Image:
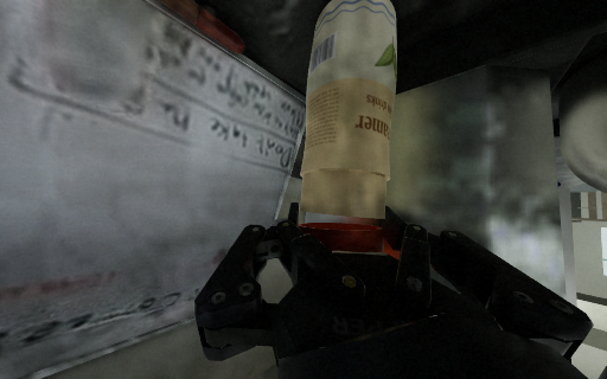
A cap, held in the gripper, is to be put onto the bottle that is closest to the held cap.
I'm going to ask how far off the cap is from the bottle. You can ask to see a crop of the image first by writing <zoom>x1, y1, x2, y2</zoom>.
<zoom>250, 120, 410, 280</zoom>
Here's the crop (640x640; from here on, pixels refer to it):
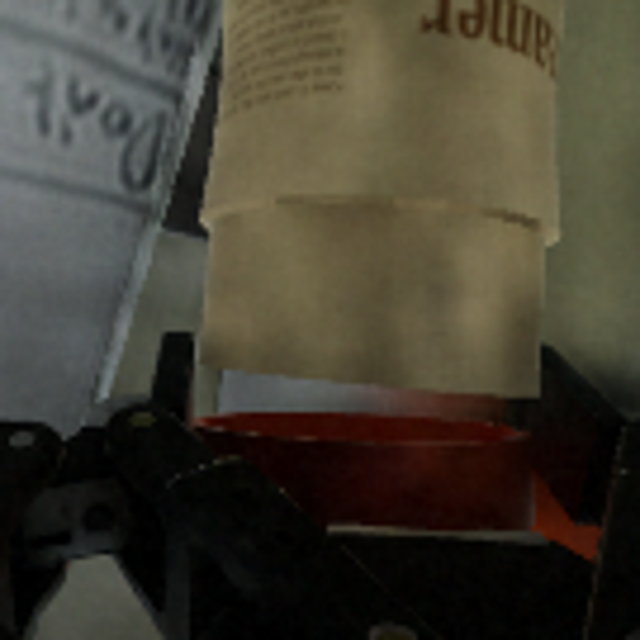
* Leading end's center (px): (352, 423)
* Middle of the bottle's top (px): (358, 378)
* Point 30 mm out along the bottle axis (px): (348, 524)
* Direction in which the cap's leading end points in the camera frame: [0.02, -0.99, 0.11]
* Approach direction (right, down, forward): [0.08, -0.99, 0.09]
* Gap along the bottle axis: 11 mm
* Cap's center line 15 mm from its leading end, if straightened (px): (348, 491)
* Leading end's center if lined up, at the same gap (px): (354, 429)
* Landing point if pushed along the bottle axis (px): (356, 376)
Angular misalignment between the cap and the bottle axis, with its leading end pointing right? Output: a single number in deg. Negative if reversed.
-3.6
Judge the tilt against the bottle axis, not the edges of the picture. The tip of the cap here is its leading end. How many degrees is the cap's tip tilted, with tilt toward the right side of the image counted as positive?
-3.6°
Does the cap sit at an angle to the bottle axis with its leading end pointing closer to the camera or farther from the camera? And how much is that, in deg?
0.5 degrees farther
